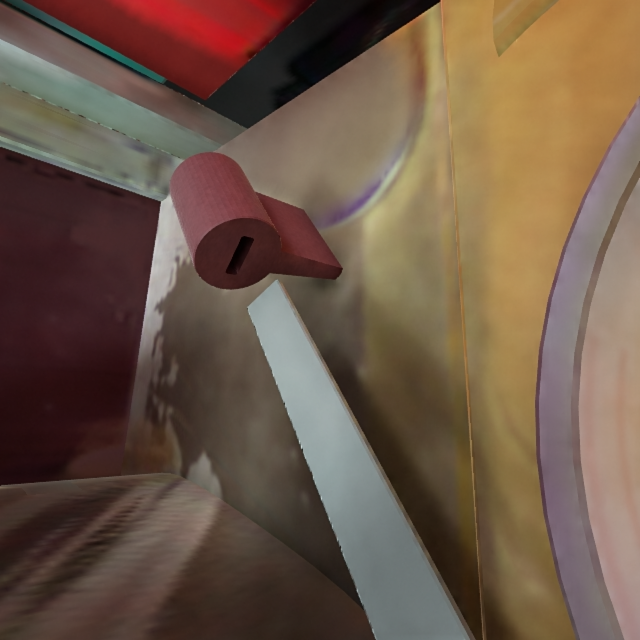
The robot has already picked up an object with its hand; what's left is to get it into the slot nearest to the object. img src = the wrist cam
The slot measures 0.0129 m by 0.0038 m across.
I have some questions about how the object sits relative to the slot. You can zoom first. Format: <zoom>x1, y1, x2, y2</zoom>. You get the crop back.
<zoom>140, 210, 360, 430</zoom>
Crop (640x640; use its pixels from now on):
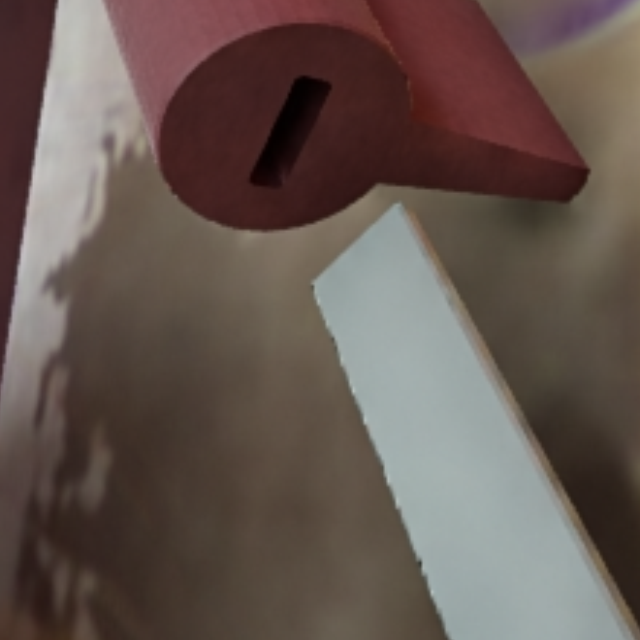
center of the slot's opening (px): (289, 134)
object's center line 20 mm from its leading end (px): (421, 379)
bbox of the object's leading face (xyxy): [308, 198, 415, 296]
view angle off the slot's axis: 41°
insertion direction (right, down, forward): [-0.39, -0.70, 0.60]
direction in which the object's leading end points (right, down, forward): [-0.34, -0.57, 0.75]
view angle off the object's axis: 36°
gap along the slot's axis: 10.6 mm
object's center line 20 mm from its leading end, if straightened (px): (435, 407)
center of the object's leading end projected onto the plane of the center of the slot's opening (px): (328, 176)
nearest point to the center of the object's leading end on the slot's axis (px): (322, 207)

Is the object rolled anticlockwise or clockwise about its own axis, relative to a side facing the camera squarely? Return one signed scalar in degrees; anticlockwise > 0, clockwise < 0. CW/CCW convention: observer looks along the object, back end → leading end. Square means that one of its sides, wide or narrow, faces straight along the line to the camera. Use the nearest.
23

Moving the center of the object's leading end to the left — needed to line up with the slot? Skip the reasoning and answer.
yes

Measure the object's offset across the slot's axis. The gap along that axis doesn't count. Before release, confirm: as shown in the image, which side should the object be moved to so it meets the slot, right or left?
Left

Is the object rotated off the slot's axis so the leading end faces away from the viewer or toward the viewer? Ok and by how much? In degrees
11° away

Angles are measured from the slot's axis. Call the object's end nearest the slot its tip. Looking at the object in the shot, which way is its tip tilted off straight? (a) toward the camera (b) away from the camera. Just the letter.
b

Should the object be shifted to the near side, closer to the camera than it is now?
Yes

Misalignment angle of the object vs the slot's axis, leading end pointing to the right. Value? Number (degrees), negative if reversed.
0

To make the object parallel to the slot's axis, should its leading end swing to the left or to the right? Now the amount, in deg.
0°

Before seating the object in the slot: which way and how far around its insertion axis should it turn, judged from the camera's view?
counterclockwise 24°

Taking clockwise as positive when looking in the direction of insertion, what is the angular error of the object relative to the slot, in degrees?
24°
